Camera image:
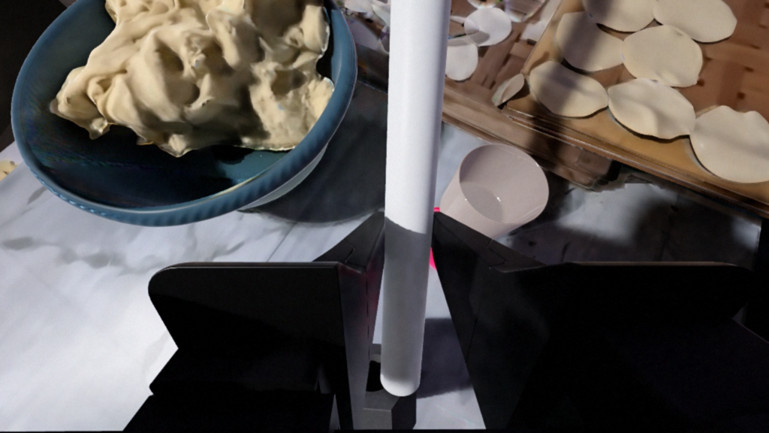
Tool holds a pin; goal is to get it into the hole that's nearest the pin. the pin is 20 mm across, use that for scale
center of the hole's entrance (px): (373, 371)
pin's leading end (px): (400, 377)
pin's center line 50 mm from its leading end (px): (404, 290)
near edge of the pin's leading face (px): (401, 396)
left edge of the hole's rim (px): (351, 372)
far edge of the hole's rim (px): (373, 354)
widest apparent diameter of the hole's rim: 44 px
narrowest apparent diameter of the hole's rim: 37 px
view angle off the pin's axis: 41.8°
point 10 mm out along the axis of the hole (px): (372, 355)
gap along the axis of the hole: 1.6 mm
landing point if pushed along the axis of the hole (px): (400, 380)
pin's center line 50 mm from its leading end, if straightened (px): (398, 290)

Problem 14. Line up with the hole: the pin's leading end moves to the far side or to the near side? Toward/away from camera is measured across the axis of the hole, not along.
far side

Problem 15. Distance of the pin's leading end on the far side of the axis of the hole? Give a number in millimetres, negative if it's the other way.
-6.1

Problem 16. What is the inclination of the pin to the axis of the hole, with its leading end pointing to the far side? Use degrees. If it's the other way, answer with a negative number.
0.4

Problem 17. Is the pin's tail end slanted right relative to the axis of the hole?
yes

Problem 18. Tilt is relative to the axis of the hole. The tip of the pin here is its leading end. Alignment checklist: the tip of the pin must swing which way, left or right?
right
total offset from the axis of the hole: 15.2 mm
